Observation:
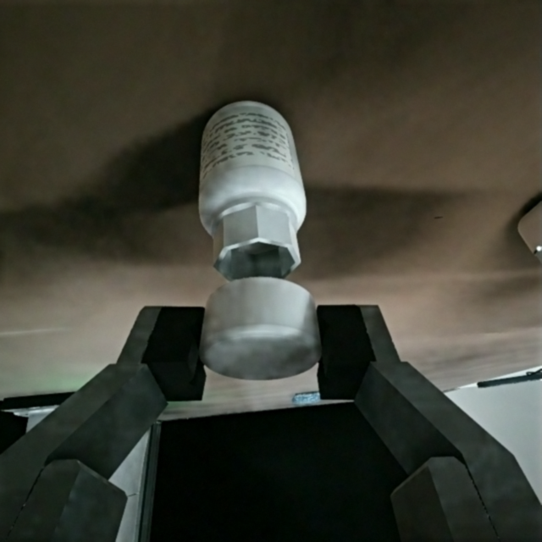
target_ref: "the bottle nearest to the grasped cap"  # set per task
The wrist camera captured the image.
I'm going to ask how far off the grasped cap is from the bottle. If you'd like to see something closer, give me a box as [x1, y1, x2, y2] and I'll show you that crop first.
[150, 240, 340, 430]
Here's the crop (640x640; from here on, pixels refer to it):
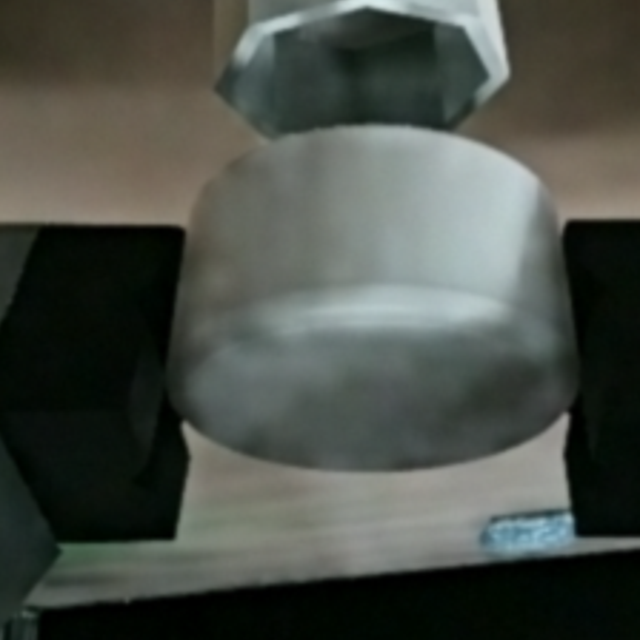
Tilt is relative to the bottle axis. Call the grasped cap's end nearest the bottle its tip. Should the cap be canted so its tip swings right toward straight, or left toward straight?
Left
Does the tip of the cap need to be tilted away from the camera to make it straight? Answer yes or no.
no
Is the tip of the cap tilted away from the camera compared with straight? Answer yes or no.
yes
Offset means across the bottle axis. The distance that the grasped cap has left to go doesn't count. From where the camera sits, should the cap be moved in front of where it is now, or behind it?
in front
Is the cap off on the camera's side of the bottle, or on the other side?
the other side
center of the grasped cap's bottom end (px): (374, 236)
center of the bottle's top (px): (363, 83)
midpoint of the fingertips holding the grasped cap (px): (376, 259)
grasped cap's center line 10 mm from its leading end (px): (374, 351)
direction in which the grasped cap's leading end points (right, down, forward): [-0.02, -0.77, 0.64]
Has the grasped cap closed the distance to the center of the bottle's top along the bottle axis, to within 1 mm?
no
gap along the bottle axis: 12 mm
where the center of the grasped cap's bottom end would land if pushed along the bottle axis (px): (364, 111)
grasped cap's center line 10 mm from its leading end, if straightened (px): (384, 358)
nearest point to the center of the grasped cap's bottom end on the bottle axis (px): (374, 212)
